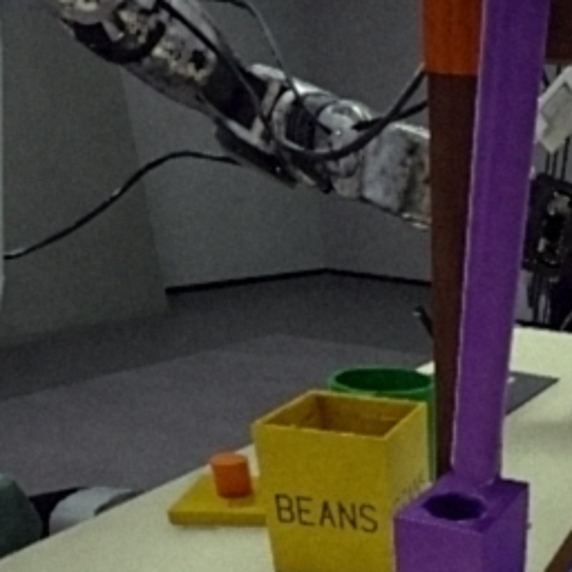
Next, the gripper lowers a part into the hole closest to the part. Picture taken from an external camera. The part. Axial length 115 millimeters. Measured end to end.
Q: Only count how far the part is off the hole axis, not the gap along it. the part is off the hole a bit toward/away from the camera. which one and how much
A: toward, 3 mm
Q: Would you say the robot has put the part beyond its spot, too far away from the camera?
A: No
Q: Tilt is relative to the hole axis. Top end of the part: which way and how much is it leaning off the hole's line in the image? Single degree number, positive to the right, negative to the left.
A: 4°
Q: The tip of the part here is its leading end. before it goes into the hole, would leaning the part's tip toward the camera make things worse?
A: no
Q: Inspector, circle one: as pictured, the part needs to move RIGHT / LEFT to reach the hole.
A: Left
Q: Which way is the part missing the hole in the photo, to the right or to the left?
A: It's missing it to the right.
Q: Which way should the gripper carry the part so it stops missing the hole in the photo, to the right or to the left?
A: It should carry it to the left.
